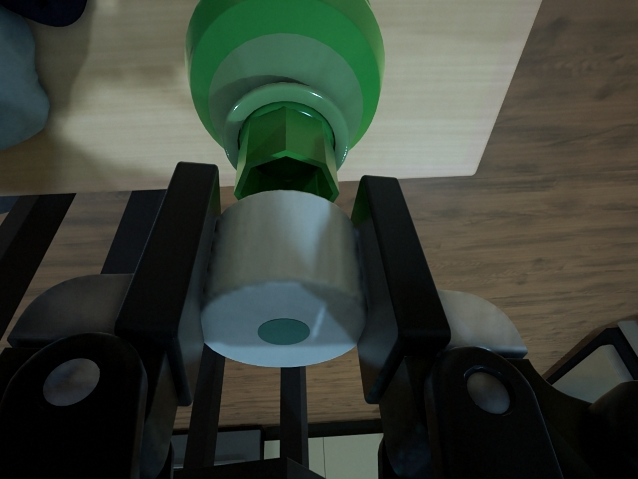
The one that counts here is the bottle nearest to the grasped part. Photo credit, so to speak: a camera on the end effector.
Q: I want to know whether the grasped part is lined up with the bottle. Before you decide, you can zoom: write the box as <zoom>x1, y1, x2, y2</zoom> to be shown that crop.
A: <zoom>110, 100, 420, 410</zoom>
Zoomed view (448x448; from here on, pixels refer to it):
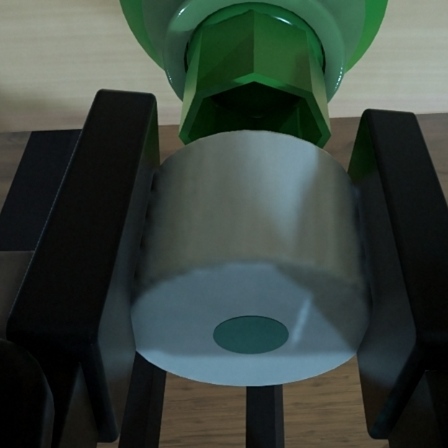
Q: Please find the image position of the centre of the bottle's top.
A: (255, 135)
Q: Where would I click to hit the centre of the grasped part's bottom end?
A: (253, 207)
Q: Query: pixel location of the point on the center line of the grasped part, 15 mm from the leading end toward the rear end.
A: (251, 295)
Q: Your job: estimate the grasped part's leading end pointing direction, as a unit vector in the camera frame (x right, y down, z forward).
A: [-0.05, -0.74, 0.67]
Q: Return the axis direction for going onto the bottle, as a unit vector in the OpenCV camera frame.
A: [-0.05, -0.76, 0.65]
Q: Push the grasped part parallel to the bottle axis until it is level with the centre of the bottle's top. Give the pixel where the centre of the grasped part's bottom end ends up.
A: (253, 135)
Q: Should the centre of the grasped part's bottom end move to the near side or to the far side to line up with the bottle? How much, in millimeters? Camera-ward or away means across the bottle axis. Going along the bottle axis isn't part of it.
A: 0 mm
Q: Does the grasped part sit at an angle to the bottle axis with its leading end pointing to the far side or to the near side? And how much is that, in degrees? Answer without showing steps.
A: 2 deg to the far side
